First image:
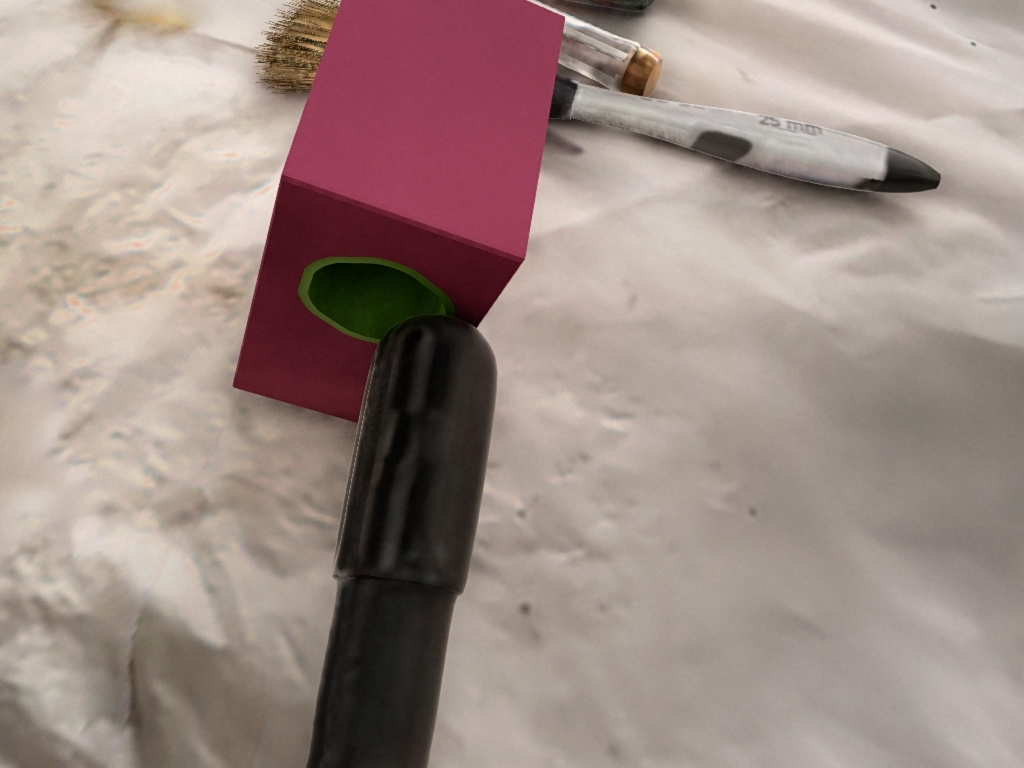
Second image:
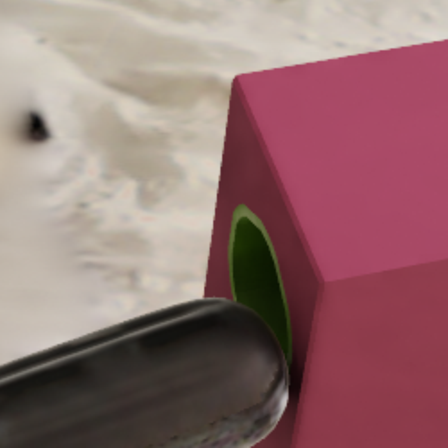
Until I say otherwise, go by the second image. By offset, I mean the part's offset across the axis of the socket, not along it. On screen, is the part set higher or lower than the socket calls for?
lower
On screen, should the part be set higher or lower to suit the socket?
higher
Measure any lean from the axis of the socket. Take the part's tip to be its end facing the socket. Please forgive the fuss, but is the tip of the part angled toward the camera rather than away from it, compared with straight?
Yes
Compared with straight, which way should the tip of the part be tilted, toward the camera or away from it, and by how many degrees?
Away from the camera, 4°
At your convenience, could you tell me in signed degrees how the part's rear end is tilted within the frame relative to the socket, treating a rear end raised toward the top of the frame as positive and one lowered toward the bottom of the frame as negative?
-9°
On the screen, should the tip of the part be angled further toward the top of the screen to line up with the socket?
No
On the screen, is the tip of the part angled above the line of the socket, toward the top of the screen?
Yes
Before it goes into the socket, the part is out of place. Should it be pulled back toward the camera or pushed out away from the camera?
Pushed out
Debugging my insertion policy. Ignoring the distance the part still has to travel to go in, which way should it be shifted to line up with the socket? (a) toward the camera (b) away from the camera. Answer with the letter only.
b
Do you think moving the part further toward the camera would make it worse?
Yes
